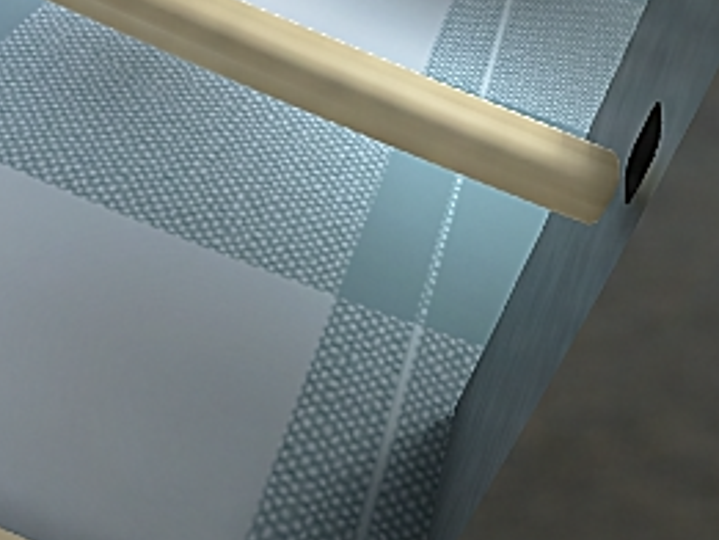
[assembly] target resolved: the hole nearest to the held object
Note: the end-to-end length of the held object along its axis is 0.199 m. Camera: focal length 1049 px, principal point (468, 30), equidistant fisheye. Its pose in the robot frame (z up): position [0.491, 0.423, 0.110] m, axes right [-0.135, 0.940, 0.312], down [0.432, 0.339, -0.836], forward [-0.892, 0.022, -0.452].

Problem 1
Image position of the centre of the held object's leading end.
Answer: (607, 190)

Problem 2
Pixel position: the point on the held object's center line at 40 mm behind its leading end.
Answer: (168, 10)

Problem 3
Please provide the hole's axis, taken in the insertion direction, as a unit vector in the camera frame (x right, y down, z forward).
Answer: [0.94, 0.34, 0.02]

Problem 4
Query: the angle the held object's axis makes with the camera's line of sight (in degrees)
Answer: 76°

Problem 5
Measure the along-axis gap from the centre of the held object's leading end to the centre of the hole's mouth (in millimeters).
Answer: 1.8 mm

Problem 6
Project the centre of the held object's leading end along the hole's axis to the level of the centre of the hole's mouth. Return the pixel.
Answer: (627, 197)

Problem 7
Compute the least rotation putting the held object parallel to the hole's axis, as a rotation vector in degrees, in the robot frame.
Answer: [3, 0, -1]

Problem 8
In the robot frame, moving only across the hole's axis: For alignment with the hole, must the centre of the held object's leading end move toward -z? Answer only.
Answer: no

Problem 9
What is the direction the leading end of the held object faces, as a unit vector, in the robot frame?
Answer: [-0.02, 1.00, -0.06]

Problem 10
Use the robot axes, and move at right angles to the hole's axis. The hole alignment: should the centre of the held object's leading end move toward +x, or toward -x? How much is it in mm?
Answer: -x, 2.2 mm

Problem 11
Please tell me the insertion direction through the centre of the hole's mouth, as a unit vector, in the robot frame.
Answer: [0.00, 1.00, 0.00]

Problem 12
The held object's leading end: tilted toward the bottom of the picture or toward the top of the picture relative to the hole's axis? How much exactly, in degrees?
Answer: down, 2°
